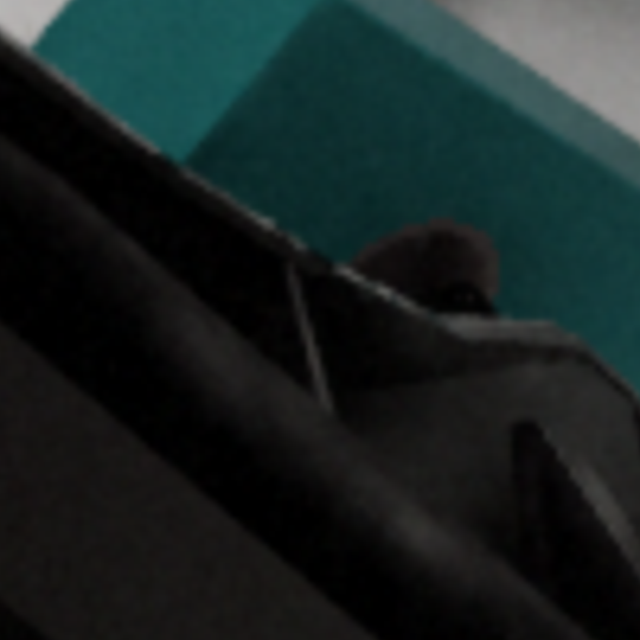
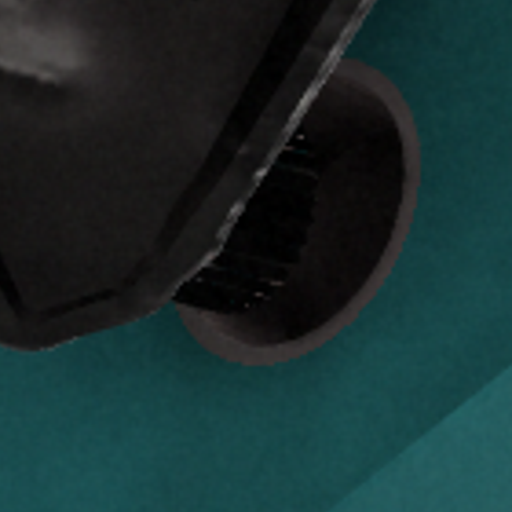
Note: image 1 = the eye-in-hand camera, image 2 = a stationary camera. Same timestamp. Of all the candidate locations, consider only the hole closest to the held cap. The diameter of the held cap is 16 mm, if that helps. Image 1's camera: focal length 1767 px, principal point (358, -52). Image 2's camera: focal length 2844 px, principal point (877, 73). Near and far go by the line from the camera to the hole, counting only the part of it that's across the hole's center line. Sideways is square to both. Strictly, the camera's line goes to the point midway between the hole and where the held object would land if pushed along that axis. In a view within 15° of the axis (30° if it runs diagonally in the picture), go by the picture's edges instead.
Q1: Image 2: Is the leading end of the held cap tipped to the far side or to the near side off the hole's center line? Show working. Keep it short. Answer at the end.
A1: Leading end at (255, 212)
10 mm back along its center line: (143, 183)
If it were straight, that would be at (161, 168)
The difference has a component of 11.7 px to the far side
At about 9.18 px/mm, that's 11.7 / 9.18 = 1.3 mm
Its tail end leans asin(1.3 / 10) = 7° that way, so its leading end points to the near side
=> near side
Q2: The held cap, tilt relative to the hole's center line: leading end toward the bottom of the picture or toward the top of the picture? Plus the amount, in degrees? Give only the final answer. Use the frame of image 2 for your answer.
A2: up, 9 degrees
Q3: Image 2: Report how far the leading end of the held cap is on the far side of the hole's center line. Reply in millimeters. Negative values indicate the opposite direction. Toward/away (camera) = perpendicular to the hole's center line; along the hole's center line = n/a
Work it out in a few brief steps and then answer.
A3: Image 2: leading end at (255, 212), hole at (290, 208)
Image 1: leading end at (416, 336), hole at (398, 317)
Let g be the gap along the axis, d the offset away from image 2's camera, and s the offset downward in image 2
s ≈ 1.4 mm
In image 2 it looks 2.2 mm out along the axis: 0.73 g + 0.68 d = 2.2
In image 1 it looks 0.2 mm across the axis (right is positive): -0.64 d + 0.77 s = 0.2
Solving: g = 1.7 mm, d = 1.4 mm
=> 1.4
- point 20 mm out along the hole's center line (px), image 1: (505, 456)
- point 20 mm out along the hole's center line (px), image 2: (99, 117)
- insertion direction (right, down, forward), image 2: [0.51, 0.35, 0.79]
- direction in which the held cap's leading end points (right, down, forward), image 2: [0.66, 0.25, 0.71]
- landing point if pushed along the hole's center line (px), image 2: (271, 219)
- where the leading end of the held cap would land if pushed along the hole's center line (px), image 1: (407, 324)
